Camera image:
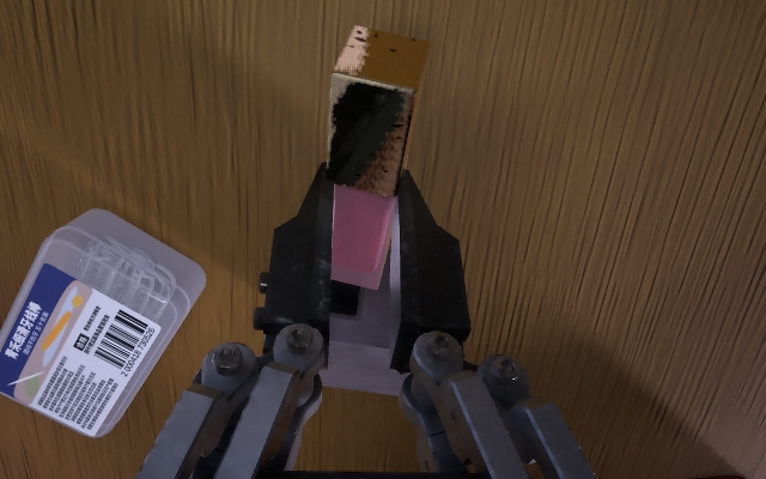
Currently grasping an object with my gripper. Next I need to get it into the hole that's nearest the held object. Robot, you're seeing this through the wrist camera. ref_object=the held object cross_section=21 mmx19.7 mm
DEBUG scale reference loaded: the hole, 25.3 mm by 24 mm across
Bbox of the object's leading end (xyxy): [320, 231, 389, 291]
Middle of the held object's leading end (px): [356, 260]
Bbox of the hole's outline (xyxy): [288, 249, 364, 316]
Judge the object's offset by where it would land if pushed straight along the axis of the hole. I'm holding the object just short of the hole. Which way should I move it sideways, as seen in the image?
Left.
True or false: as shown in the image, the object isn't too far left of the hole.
True
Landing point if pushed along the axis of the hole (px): [353, 284]
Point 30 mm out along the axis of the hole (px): [330, 232]
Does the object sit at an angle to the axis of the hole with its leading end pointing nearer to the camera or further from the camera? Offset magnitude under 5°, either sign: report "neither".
neither
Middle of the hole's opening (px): [328, 281]
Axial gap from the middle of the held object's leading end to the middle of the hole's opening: 15.7 mm
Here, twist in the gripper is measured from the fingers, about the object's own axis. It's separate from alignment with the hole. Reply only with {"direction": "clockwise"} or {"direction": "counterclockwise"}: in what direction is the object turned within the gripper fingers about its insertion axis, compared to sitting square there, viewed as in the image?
{"direction": "clockwise"}
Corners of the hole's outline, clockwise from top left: [302, 249], [364, 258], [356, 316], [288, 306]
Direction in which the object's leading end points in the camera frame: [-0.12, 0.61, 0.78]
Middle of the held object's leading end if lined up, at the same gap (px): [329, 257]
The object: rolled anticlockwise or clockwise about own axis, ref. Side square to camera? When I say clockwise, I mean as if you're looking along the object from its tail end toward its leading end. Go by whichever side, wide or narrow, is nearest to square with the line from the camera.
Clockwise
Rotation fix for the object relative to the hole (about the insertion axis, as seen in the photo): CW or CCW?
CCW
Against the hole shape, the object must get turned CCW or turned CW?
CCW
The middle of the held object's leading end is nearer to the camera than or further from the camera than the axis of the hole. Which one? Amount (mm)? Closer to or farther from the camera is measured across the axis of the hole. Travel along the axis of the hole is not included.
Nearer, 0.4 mm
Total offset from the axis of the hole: 9.3 mm
